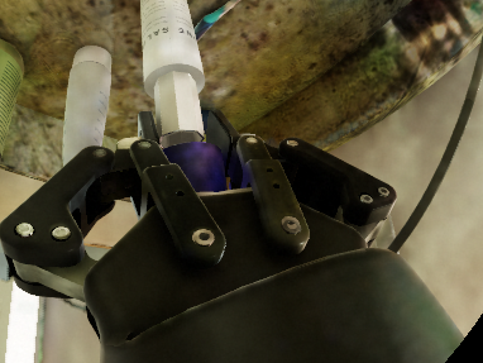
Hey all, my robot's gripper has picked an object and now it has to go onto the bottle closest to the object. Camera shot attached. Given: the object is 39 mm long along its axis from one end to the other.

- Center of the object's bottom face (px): (187, 158)
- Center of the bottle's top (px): (181, 141)
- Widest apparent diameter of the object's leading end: 70 px
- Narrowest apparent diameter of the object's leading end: 30 px
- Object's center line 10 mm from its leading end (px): (189, 176)
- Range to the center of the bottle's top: 15.3 cm
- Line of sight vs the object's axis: 65°
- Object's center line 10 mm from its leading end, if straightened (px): (188, 176)
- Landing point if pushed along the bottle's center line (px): (185, 146)
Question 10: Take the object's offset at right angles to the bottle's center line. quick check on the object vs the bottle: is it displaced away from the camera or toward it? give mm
away from the camera, 7 mm
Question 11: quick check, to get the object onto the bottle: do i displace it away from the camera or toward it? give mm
toward the camera, 7 mm
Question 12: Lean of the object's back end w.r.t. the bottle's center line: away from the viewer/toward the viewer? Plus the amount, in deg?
0°
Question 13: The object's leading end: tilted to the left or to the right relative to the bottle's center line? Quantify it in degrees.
1° left
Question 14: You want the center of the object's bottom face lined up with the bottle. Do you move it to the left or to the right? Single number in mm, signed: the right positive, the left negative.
-2
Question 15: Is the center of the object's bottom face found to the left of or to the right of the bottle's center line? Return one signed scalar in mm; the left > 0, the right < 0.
-2
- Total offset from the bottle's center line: 7 mm
